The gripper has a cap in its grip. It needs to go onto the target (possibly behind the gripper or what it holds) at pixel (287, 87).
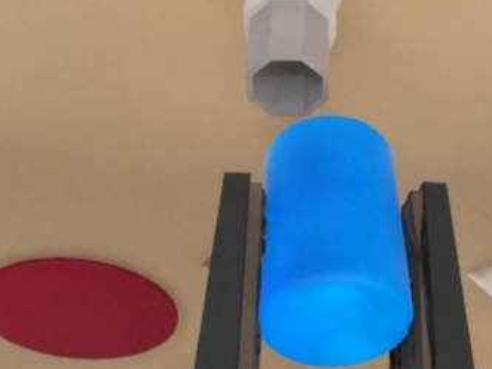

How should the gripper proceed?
Swing the cap's back end 6° to the far side, pivoting on its leading end. Shift the cap 9 mm left and 4 mm to the far side. Then push it straight on.
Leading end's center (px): (329, 164)
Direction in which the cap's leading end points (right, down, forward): [-0.10, -0.68, 0.72]
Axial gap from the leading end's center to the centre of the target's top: 26 mm
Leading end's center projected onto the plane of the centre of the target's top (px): (328, 74)
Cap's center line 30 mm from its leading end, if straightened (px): (332, 301)
